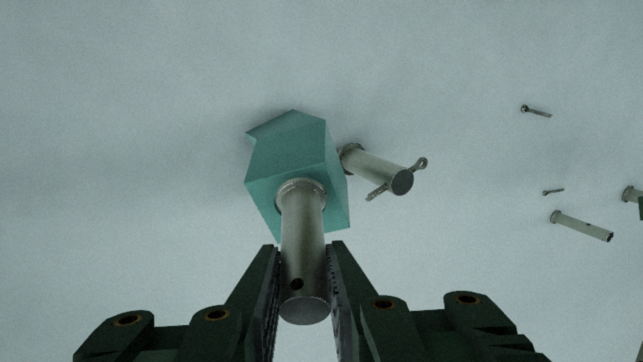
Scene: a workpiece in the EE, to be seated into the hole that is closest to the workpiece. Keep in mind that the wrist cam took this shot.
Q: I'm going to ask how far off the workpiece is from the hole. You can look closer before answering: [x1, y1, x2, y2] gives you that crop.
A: [160, 100, 410, 350]
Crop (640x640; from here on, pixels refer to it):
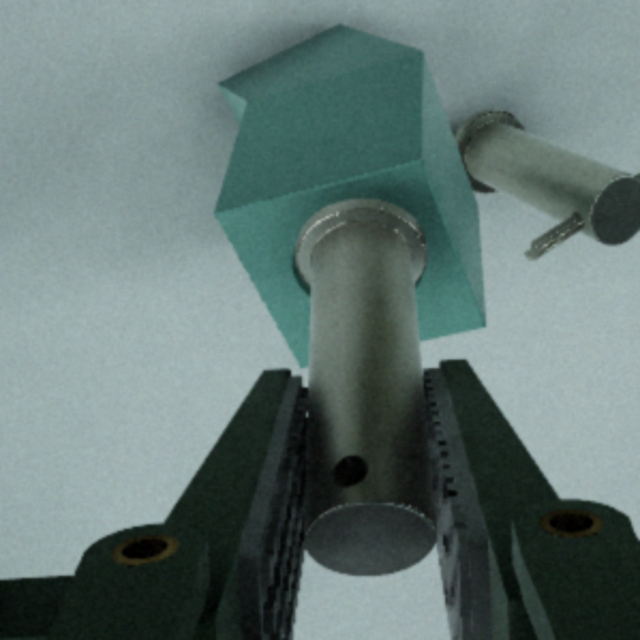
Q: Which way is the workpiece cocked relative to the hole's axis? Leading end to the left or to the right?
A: Left
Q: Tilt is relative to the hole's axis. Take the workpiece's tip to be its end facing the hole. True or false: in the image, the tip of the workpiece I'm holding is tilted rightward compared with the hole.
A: False
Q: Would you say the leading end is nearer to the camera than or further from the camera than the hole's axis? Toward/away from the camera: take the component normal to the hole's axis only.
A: Nearer
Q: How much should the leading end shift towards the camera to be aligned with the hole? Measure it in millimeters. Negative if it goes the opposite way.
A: -12.7
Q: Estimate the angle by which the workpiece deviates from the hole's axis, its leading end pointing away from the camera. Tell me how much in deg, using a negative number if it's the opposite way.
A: -1
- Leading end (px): (361, 248)
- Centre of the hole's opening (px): (357, 266)
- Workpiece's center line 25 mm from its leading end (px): (364, 339)
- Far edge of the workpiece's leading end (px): (357, 296)
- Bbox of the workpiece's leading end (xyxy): [296, 197, 426, 296]
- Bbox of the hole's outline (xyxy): [292, 213, 423, 314]
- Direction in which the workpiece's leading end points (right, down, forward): [-0.06, -0.61, 0.79]
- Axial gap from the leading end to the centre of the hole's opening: 9.5 mm
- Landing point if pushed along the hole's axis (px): (364, 219)
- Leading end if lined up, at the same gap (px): (355, 295)
